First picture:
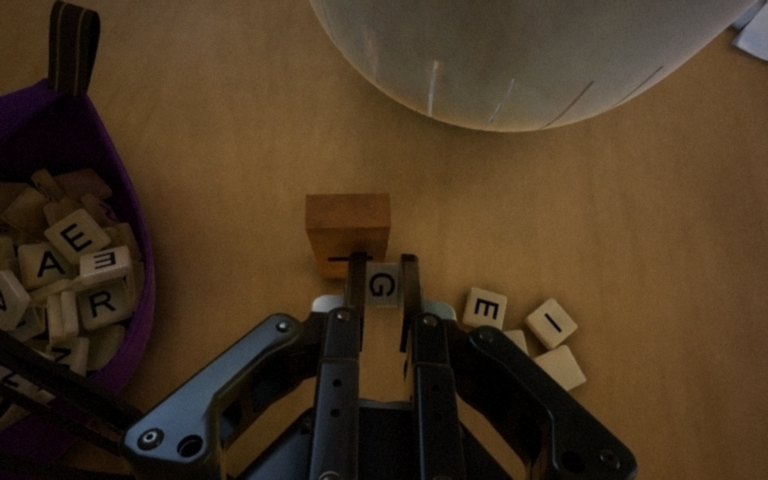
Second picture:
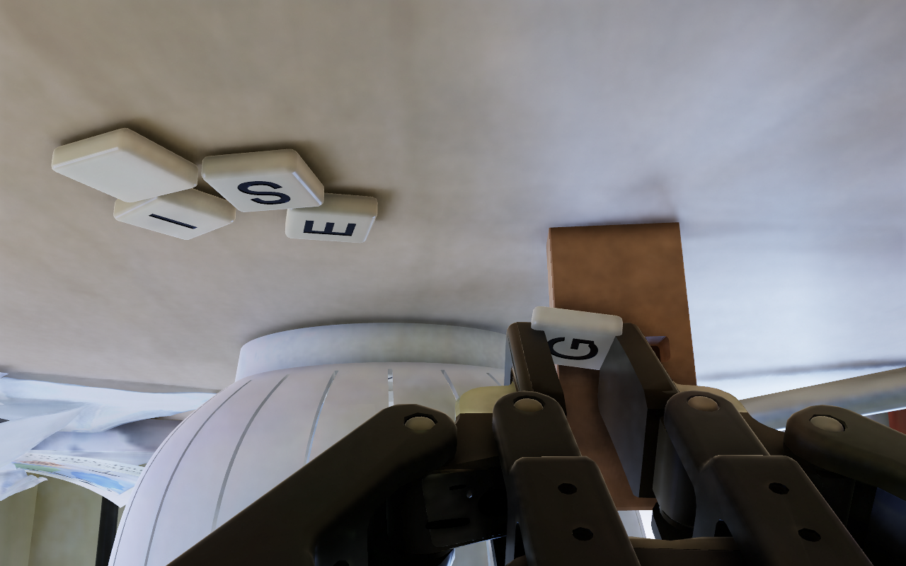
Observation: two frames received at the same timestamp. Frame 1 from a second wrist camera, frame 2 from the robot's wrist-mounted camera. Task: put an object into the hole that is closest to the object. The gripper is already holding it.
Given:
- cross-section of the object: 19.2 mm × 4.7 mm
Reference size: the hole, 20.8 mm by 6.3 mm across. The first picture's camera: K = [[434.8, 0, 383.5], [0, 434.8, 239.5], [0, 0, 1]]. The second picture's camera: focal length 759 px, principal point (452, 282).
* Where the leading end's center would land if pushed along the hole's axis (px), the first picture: (381, 256)
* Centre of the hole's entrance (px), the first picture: (350, 258)
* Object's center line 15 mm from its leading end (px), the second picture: (575, 328)
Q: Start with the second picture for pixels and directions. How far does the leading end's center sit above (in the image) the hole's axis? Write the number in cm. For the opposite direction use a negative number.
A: -0.2
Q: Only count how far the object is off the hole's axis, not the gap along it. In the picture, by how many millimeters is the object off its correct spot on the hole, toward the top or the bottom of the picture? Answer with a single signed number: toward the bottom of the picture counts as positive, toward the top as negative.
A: +2 mm
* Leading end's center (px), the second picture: (567, 358)
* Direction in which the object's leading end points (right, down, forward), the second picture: [0.01, 0.52, 0.85]
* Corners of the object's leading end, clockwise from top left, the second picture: (527, 344), (609, 354), (608, 373), (525, 362)
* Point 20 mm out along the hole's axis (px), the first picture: (351, 302)
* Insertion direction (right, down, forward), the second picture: [0.07, 0.28, 0.96]
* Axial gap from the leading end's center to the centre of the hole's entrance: 0.3 cm
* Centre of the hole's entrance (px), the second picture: (625, 350)
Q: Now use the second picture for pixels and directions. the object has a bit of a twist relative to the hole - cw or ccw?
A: cw
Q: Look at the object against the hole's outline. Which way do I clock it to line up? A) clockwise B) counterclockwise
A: B
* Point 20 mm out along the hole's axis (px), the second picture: (639, 331)
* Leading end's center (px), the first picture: (381, 263)
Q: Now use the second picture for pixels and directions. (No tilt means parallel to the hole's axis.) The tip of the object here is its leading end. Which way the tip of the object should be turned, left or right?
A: It should be turned to the right.
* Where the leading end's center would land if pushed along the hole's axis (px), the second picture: (566, 360)
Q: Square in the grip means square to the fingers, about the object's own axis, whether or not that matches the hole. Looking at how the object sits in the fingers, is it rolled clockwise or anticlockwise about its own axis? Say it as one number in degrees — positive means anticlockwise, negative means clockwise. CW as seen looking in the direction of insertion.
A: -9
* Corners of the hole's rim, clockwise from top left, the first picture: (326, 257), (373, 256), (373, 260), (327, 261)
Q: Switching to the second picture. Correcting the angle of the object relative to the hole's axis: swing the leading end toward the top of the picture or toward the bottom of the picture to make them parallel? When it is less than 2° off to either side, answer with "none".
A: Up
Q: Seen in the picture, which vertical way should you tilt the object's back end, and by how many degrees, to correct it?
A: Down, 15°
